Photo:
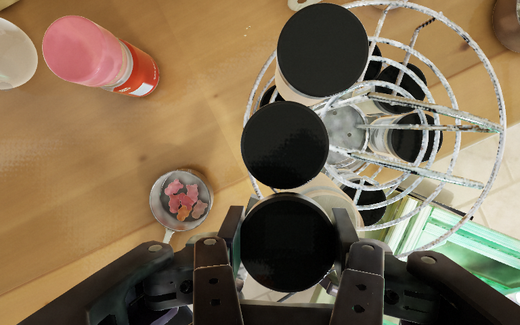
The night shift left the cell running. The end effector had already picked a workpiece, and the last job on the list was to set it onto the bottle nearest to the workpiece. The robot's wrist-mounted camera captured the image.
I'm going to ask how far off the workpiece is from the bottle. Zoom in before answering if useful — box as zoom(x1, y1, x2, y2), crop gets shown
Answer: zoom(140, 70, 380, 310)
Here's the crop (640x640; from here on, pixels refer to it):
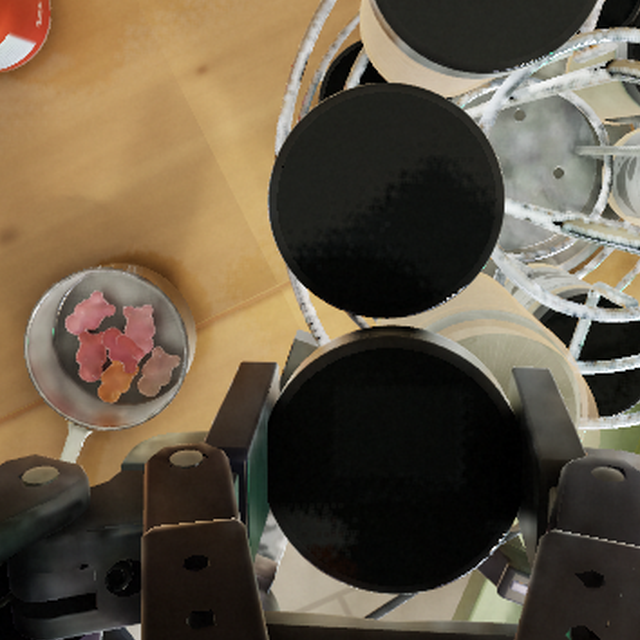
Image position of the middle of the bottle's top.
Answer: (486, 414)
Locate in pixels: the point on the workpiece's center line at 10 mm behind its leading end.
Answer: (391, 463)
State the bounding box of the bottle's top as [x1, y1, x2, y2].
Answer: [396, 325, 577, 500]
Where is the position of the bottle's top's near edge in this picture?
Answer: (458, 330)
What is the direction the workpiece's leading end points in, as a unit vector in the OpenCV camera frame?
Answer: [0.10, -0.07, 0.99]
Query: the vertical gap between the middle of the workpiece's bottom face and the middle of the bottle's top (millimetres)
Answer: 23.3 mm
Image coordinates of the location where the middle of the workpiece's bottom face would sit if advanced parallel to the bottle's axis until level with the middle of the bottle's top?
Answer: (387, 409)
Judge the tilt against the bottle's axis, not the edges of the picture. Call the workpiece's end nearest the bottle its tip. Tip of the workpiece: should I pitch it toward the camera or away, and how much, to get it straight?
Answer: Toward, 3°
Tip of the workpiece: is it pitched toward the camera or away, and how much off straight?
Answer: Away, 3°
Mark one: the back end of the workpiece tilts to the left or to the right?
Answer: left
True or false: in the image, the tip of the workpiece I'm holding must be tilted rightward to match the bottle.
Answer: False
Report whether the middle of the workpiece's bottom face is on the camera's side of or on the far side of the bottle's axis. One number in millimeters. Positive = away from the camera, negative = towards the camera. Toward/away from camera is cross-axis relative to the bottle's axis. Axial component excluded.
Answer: -7.5
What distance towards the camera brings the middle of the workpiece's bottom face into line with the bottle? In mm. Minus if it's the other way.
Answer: -7.5
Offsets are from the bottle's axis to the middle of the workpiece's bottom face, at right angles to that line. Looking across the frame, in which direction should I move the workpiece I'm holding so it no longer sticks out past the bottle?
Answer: To the right.
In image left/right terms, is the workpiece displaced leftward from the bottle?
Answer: Yes
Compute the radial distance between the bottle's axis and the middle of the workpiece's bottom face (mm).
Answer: 20.7 mm
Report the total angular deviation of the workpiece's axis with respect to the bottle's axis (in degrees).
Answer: 4 degrees
